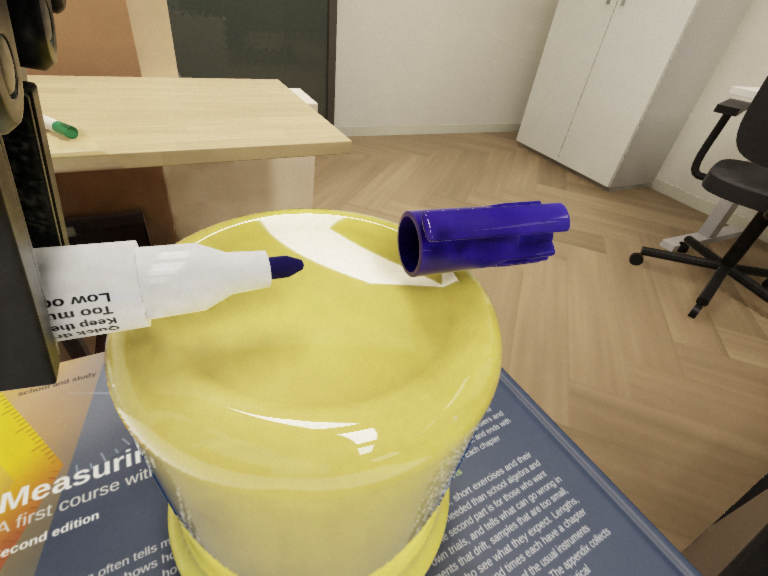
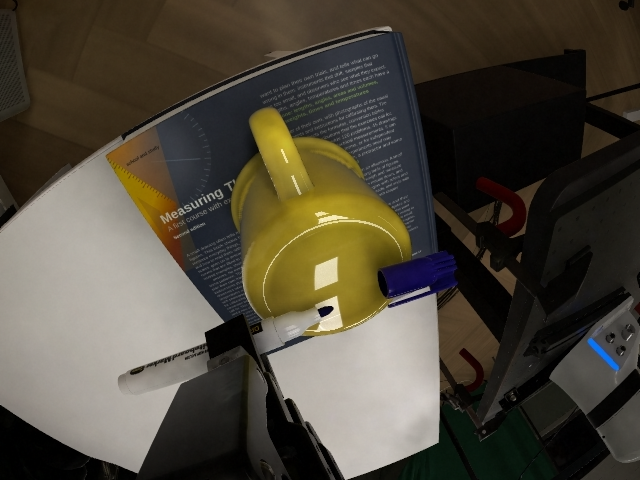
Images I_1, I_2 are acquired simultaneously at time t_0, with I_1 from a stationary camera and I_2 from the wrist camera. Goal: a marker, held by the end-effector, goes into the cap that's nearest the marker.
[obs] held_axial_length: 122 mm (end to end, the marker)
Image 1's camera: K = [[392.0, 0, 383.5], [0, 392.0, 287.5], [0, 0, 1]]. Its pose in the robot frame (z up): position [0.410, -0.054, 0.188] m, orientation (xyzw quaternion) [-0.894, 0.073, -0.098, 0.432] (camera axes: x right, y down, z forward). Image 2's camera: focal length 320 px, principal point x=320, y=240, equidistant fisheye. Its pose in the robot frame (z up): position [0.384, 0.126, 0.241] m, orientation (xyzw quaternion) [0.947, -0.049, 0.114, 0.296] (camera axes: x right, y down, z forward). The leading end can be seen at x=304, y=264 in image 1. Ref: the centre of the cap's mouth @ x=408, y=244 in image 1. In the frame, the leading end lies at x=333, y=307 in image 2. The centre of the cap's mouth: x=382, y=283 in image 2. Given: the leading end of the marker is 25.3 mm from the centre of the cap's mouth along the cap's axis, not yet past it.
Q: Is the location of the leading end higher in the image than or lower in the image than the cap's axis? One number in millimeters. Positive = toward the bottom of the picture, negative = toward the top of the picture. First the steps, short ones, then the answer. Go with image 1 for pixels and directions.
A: Leading end at x=304, y=264, cap at x=408, y=244
Gap along the axis ≈ 25.3 mm
Pushed straight in, it lands at x=418, y=252
Its miss has a component of 8.9 px toward the bottom of the picture
Scale that way ≈ 4.36 px/mm
Offset = 8.9 / 4.36 = 2.0 mm
Final answer: 2.0
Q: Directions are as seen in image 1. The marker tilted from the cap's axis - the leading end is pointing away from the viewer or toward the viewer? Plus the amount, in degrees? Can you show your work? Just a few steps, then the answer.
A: If it were straight, the marker would be seen about 84° from end-on
It's seen about 74° from end-on
Its rear end leans 84 - 74 = 10° toward the viewer, so its leading end points away from the viewer
Final answer: 10 degrees away
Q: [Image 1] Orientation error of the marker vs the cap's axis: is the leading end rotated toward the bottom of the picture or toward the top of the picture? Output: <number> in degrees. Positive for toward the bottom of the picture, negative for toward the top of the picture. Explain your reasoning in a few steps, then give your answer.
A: Leading end at x=304, y=264
30 mm back along its center line: x=133, y=284
If it were straight, that would be at x=138, y=281
The difference has a component of 2.4 px toward the bottom of the picture
At about 5.69 px/mm, that's 2.4 / 5.69 = 0.4 mm
Its rear end leans asin(0.4 / 30) = 1° that way, so its leading end points toward the top of the picture
Final answer: -1
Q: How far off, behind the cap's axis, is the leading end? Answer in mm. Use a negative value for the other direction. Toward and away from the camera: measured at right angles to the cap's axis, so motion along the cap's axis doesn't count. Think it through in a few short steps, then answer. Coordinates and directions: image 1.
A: Image 1: leading end at x=304, y=264, cap at x=408, y=244
Image 2: leading end at x=333, y=307, cap at x=382, y=283
Let g be the gap along the axis, d the offset away from image 1's camera, and s the offset downward in image 1
s ≈ 2.0 mm
In image 1 it looks 21.5 mm out along the axis: 0.93 g + 0.36 d = 21.5
In image 2 it looks 5.0 mm across the axis (down is positive): -0.98 d - 0.21 s = 5.0
Solving: g = 25.3 mm, d = -5.5 mm
Final answer: -5.5
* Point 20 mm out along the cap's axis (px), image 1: x=324, y=252
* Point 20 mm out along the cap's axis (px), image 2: x=342, y=294
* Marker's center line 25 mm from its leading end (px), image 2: x=285, y=327
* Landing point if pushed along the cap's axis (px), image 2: x=383, y=294
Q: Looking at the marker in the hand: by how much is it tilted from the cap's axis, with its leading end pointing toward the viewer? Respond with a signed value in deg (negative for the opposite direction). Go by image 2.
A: 3
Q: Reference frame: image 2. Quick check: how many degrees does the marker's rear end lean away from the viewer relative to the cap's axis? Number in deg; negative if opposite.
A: 3
